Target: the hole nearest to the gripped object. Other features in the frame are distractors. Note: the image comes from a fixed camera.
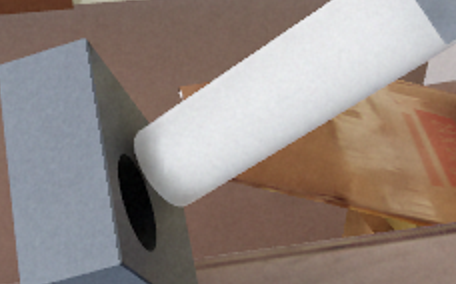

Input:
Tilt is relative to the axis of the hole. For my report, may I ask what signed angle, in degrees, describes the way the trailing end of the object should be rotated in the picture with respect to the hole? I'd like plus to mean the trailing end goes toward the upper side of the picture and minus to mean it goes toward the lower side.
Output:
-14°
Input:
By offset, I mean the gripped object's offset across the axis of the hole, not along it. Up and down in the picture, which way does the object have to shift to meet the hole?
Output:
Down
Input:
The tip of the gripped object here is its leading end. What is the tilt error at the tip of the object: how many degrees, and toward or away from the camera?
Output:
14° away from the camera
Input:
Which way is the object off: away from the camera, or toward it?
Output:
away
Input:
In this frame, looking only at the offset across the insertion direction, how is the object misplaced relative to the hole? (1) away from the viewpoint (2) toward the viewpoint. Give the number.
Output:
1
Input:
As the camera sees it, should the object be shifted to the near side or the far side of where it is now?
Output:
the near side
